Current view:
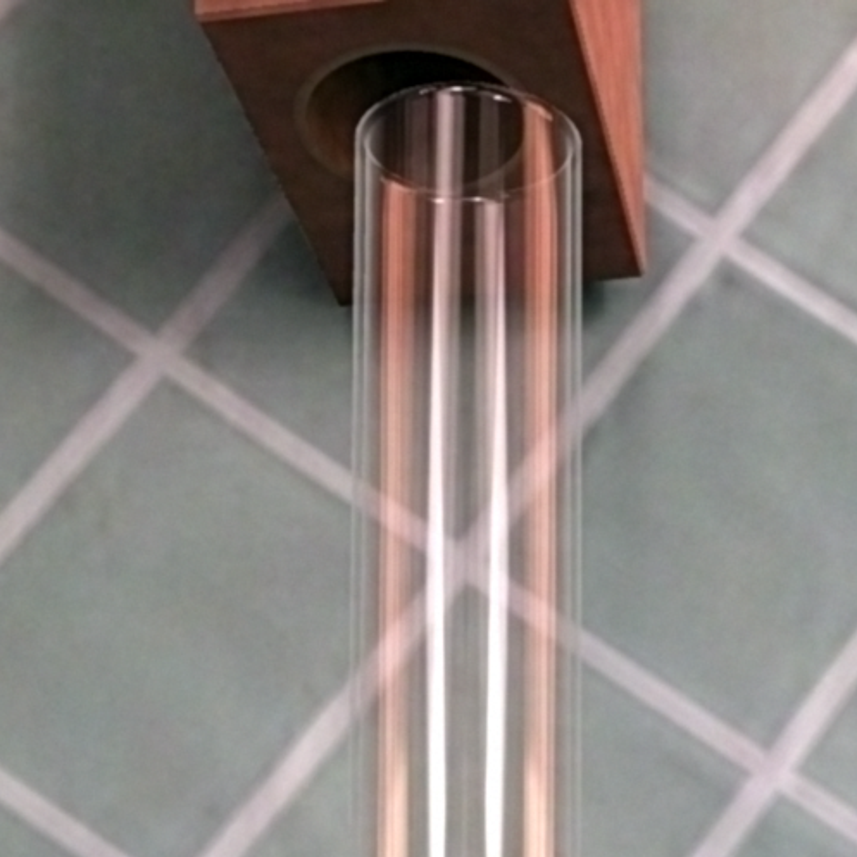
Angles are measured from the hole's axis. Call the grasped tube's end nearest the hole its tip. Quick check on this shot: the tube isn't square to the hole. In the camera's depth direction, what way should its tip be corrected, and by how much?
Away from the camera, 7°
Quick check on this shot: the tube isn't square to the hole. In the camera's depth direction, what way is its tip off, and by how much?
Toward the camera, 7°
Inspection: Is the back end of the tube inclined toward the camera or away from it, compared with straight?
The back end is inclined 7° away from the camera.
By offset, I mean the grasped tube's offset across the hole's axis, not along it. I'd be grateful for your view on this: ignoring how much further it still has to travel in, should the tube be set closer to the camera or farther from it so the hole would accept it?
farther
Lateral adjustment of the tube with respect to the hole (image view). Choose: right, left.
Left
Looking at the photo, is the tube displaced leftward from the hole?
No
